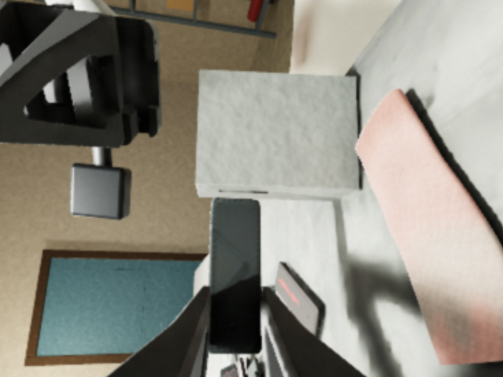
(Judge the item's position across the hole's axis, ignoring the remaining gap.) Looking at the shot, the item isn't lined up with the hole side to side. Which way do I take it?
Right
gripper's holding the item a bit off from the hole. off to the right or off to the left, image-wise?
to the left
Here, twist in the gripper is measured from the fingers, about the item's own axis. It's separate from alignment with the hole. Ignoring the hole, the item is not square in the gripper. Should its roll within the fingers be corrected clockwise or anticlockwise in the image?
Anticlockwise
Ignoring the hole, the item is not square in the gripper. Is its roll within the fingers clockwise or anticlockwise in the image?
Clockwise
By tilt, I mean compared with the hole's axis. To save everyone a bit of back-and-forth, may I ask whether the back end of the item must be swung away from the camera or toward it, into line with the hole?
Away
